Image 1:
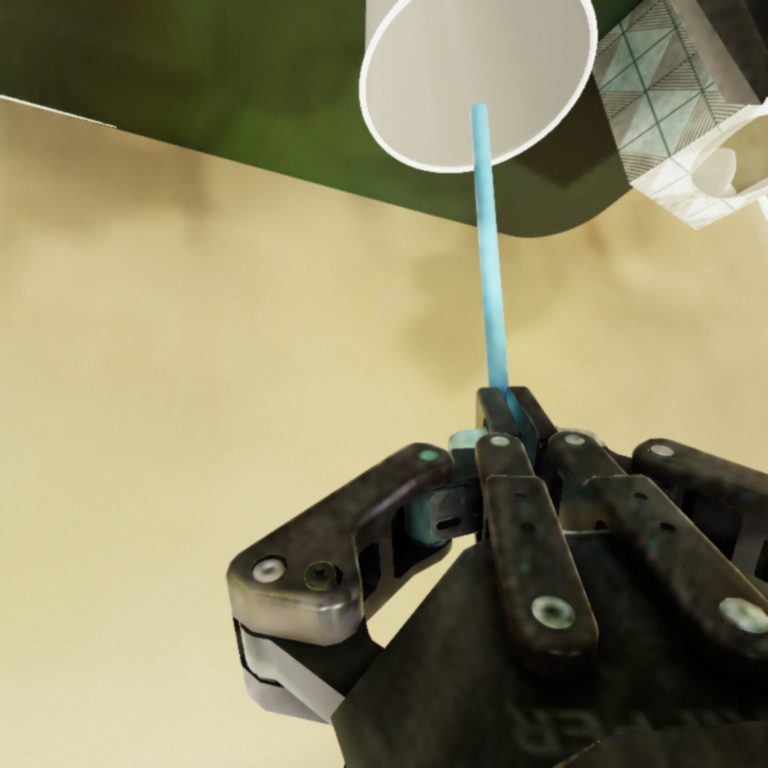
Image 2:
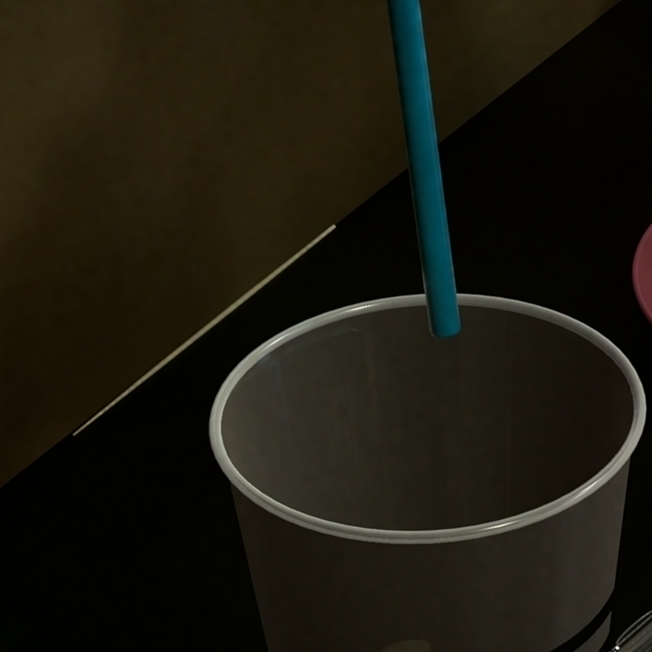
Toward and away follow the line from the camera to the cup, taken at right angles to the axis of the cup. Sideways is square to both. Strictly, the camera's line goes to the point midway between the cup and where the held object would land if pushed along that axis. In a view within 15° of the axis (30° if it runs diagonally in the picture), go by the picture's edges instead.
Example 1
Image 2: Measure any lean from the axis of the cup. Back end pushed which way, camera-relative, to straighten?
Toward the camera.

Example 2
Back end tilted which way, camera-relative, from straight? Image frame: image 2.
Away from the camera.

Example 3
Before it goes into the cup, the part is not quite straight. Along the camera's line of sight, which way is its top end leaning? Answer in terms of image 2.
Away from the camera

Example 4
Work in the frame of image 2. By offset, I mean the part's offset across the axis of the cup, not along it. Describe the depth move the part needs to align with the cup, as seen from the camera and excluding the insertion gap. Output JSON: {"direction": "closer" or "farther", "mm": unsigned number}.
{"direction": "closer", "mm": 2.0}

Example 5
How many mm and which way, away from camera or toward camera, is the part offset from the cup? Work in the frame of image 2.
2.0 mm away from the camera.

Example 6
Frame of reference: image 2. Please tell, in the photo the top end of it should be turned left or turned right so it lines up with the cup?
right

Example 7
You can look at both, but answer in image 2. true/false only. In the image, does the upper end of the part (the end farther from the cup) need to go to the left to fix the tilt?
false

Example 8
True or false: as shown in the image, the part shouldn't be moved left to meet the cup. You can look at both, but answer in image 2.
False
